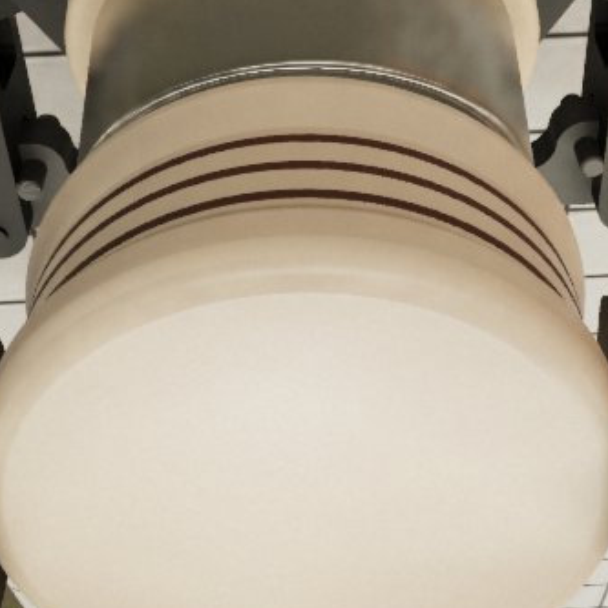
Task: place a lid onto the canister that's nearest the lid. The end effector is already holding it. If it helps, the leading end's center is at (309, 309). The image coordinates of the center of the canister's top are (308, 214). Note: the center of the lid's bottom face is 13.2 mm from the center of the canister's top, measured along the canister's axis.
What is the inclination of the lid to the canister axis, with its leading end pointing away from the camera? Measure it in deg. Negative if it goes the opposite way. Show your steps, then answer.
If it were straight, the lid would be seen about 60° from end-on
It's seen about 41° from end-on
Its tail end leans 60 - 41 = 19° closer to the camera, so its leading end points farther from the camera
Answer: +19
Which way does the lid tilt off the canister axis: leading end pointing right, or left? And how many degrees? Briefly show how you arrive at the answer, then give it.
Leading end at (309, 309)
30 mm back along its center line: (306, 514)
If it were straight, that would be at (313, 563)
The difference has a component of 5.9 px left
At about 9.97 px/mm, that's 5.9 / 9.97 = 0.6 mm
Its tail end leans asin(0.6 / 30) = 1° that way, so its leading end points right
Answer: right, 1°
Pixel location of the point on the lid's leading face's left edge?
(30, 313)
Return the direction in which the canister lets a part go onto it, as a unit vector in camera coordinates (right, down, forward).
[-0.06, -0.79, 0.61]
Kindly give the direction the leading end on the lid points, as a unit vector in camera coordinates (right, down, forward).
[-0.05, -0.55, 0.83]
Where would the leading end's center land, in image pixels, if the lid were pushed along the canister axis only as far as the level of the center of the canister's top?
(307, 216)
